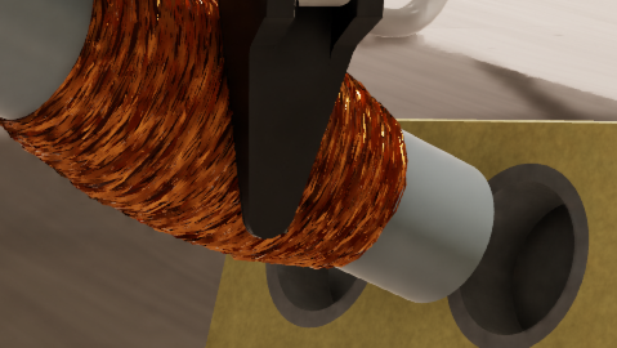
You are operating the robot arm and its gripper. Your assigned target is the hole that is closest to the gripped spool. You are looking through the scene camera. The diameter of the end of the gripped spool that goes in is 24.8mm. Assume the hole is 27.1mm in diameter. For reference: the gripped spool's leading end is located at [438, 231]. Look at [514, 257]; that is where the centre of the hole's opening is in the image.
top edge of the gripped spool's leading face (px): [465, 163]
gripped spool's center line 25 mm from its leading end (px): [332, 180]
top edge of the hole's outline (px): [539, 182]
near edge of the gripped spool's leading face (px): [486, 248]
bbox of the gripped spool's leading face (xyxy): [384, 161, 494, 303]
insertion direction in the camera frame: [0.74, 0.31, 0.59]
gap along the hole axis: 18.2 mm
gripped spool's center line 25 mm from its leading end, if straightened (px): [328, 194]
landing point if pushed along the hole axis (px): [512, 256]
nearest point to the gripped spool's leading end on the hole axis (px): [440, 232]
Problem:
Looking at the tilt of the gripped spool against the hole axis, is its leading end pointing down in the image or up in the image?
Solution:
down
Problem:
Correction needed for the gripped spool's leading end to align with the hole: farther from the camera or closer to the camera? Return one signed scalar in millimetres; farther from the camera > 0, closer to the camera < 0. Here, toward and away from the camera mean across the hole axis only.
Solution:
-0.6
